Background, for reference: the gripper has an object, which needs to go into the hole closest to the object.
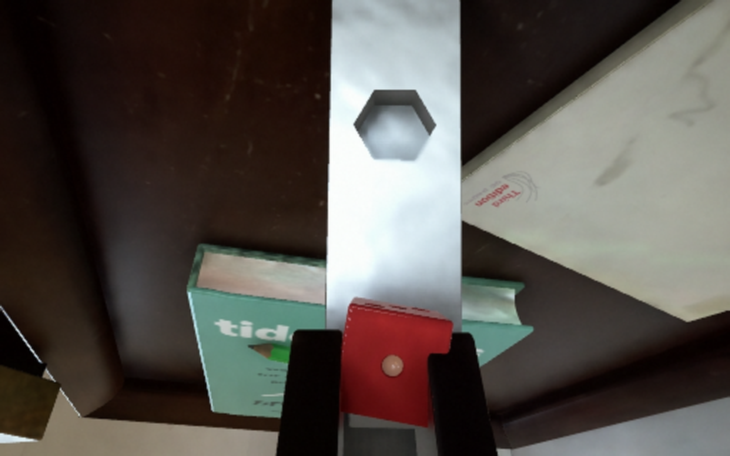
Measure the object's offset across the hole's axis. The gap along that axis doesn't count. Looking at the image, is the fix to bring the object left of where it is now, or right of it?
The fix is to bring it right.

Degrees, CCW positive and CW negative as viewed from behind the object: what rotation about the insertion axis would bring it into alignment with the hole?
9.2°

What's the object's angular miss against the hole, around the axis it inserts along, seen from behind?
9.2 degrees clockwise

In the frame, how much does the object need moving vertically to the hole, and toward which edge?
7.6 mm, toward the bottom edge

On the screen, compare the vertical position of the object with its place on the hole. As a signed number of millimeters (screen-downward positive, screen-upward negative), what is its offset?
-7.6 mm

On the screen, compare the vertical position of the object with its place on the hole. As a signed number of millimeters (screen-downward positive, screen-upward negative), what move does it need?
+7.6 mm

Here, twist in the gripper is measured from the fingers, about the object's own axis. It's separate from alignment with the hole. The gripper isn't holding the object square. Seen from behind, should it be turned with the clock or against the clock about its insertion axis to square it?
It should be turned against the clock.

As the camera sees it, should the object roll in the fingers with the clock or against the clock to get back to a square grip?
against the clock
